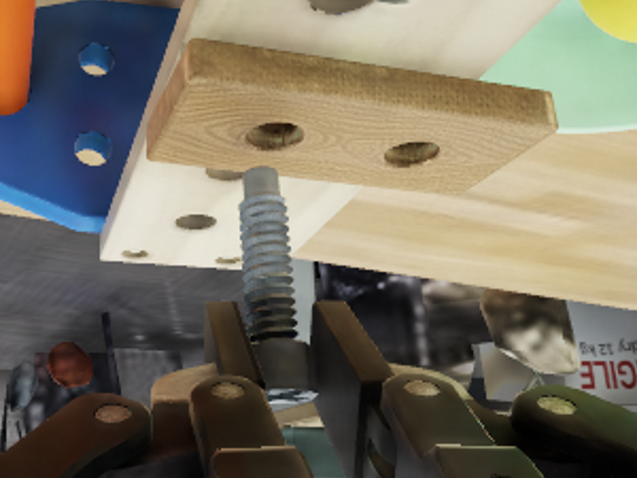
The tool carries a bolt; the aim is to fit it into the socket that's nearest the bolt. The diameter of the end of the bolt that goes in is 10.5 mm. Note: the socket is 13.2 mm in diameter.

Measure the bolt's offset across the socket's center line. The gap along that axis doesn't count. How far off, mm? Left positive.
3.7 mm
